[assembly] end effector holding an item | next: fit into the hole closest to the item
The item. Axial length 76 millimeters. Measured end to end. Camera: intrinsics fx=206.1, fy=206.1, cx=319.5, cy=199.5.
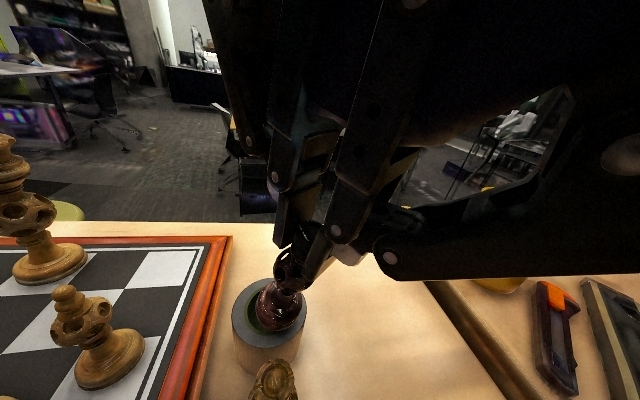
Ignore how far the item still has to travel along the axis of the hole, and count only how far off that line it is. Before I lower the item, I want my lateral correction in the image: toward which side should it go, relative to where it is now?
The left.

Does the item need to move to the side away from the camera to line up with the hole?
Yes

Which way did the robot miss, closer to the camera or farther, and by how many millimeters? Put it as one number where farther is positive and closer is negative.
-3 mm

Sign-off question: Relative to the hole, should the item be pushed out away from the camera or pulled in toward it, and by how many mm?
Out away from the camera, 3 mm

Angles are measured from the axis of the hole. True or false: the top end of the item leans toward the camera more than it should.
True

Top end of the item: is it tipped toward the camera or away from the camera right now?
toward

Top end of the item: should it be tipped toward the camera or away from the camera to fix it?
away

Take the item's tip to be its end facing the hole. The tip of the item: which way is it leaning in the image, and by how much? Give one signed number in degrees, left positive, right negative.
9°

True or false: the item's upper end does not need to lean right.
true
